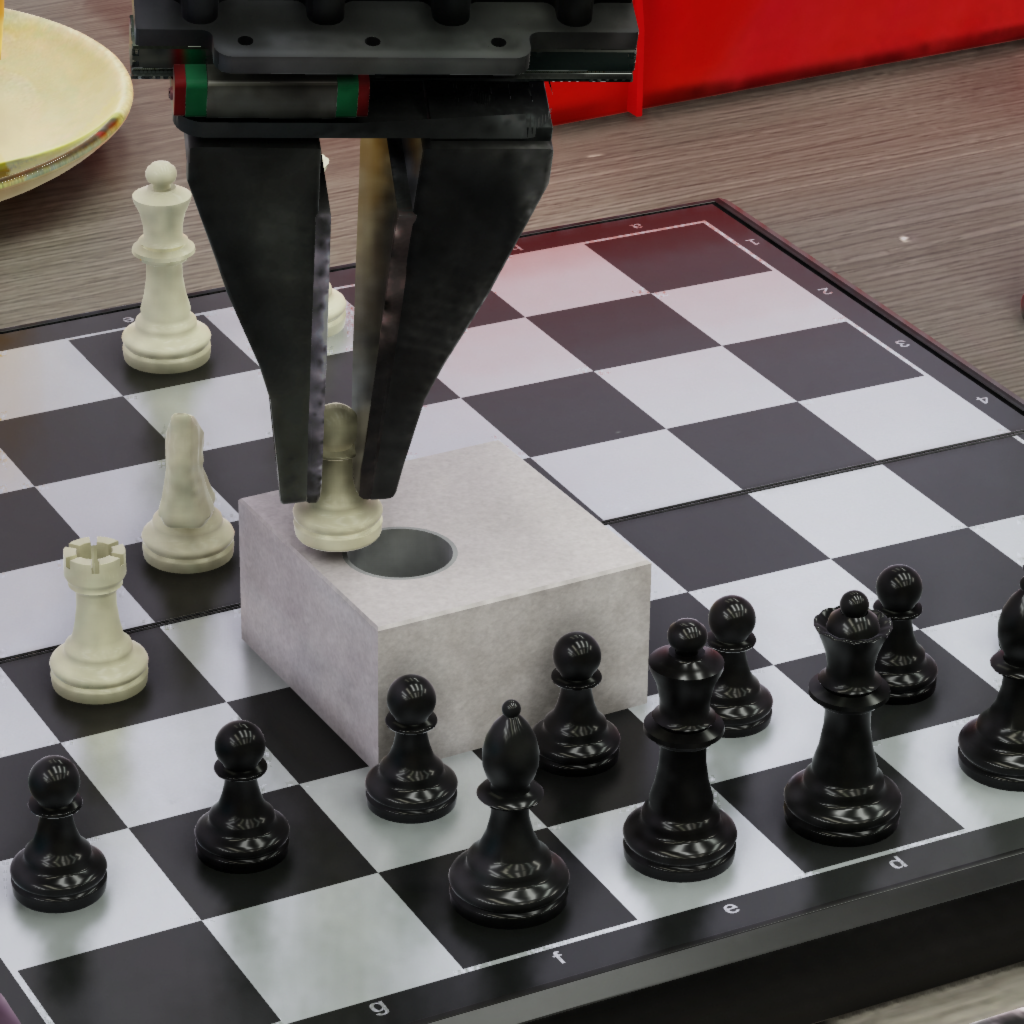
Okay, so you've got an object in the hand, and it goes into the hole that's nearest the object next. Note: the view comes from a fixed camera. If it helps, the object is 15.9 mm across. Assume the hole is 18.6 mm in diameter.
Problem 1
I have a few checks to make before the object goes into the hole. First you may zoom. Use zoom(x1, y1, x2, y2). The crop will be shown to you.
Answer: zoom(160, 360, 590, 790)
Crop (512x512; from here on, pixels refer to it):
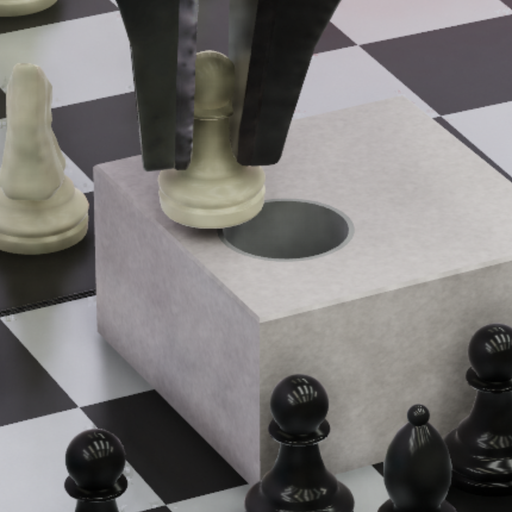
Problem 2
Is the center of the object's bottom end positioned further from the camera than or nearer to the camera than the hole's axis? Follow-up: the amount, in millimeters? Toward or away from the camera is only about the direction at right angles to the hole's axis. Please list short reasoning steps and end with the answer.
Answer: Bottom at (212, 204), hole at (285, 229)
Gap along the axis ≈ 2.9 mm
Pushed straight in, it lands at (212, 222)
Its miss has a component of 7.8 px further from the camera
Scale that way ≈ 3.11 px/mm
Offset = 7.8 / 3.11 = 2.5 mm
=> further, 2.5 mm
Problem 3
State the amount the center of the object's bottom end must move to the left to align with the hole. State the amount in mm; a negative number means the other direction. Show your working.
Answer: Bottom at (212, 204), hole at (285, 229)
Gap along the axis ≈ 2.9 mm
Pushed straight in, it lands at (212, 222)
Its miss has a component of 73.3 px to the left
Scale that way ≈ 6.75 px/mm
Offset = 73.3 / 6.75 = 10.9 mm
=> -10.9
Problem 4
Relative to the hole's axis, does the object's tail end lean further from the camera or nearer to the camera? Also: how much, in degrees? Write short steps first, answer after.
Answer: Bottom at (212, 204)
20 mm back along its center line: (209, 84)
If it were straight, that would be at (211, 83)
The difference has a component of 1.2 px nearer to the camera
At about 2.96 px/mm, that's 1.2 / 2.96 = 0.4 mm
Its tail end leans asin(0.4 / 20) = 1° that way, so its bottom points further from the camera
=> nearer, 1 degree
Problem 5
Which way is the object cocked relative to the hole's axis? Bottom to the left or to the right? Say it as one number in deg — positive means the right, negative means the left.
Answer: 1
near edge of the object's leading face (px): (212, 230)
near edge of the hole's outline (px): (286, 259)
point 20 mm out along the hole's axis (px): (285, 108)
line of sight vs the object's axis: 62 degrees
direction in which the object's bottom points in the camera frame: [0.00, 0.88, 0.47]
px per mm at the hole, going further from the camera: 3.1
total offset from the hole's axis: 11.1 mm
